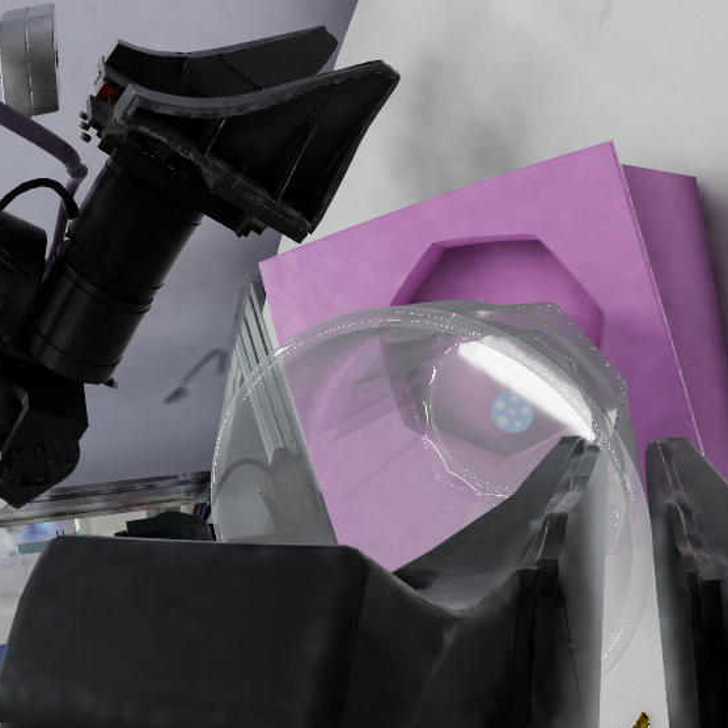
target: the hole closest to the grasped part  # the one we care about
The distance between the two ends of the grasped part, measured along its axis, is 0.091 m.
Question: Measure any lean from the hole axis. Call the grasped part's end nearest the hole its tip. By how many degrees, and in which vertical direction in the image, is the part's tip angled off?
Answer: 9° up

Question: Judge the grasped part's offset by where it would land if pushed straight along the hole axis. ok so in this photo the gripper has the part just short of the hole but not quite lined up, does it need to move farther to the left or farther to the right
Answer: farther to the left

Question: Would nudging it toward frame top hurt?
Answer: No

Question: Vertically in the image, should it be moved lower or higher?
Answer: Higher
